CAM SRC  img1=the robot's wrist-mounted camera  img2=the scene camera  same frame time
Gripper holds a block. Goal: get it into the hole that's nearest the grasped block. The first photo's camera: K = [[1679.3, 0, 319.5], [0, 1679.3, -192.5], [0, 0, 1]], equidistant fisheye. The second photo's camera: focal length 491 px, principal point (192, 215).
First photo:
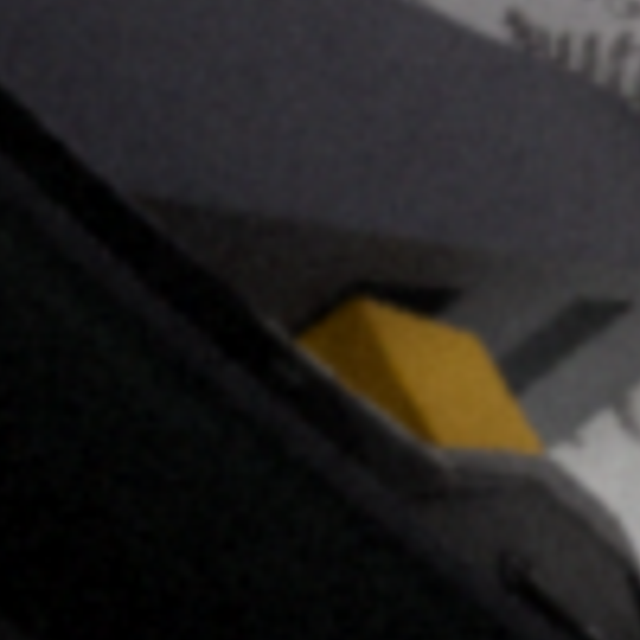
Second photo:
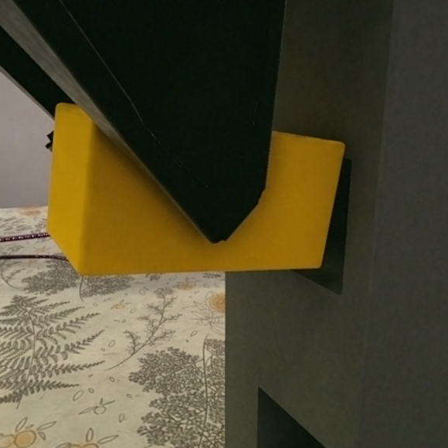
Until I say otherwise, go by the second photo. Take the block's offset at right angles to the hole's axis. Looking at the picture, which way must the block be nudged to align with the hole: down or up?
Down

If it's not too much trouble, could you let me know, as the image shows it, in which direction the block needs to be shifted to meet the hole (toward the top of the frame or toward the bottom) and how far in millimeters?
Toward the bottom of the frame, 4.5 mm

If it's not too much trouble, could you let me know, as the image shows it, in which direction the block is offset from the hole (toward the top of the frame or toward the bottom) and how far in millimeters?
Toward the top of the frame, 4.5 mm

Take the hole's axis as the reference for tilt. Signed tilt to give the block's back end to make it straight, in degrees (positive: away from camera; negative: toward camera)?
+3°

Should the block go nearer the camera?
No

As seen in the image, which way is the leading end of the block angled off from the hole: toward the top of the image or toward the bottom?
bottom

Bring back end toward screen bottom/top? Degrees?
Toward screen bottom, 10°
